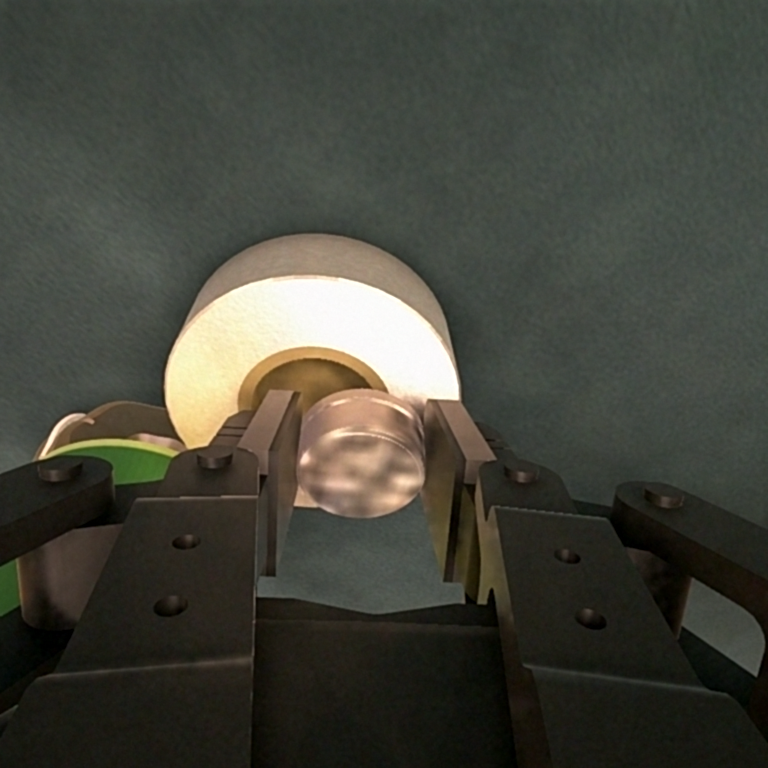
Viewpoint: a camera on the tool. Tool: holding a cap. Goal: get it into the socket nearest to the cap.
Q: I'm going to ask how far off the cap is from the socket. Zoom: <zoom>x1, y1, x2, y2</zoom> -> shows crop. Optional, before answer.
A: <zoom>210, 280, 540, 610</zoom>
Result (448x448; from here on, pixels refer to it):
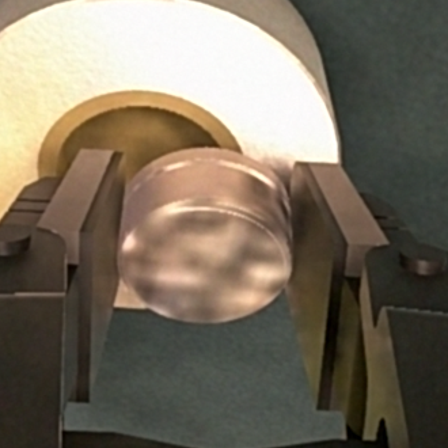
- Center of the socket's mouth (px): (142, 177)
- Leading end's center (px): (205, 213)
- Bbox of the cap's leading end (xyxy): [120, 146, 290, 272]
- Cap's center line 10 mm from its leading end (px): (205, 257)
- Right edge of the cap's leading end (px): (289, 217)
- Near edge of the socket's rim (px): (144, 106)
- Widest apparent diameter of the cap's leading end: 169 px
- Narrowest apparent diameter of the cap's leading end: 126 px
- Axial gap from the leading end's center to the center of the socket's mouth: 0.52 cm
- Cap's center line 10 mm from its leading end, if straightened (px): (205, 257)
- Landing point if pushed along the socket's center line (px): (205, 193)
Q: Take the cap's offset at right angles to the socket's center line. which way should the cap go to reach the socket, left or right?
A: left
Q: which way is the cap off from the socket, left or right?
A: right
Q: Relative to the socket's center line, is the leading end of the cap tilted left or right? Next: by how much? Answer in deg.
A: 0°
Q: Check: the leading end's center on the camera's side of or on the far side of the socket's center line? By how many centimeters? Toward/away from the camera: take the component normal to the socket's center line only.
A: Far side, 0.30 cm
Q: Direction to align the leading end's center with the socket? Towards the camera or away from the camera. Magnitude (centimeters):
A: Towards, 0.30 cm
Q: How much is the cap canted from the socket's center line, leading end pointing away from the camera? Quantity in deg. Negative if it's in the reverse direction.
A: 0
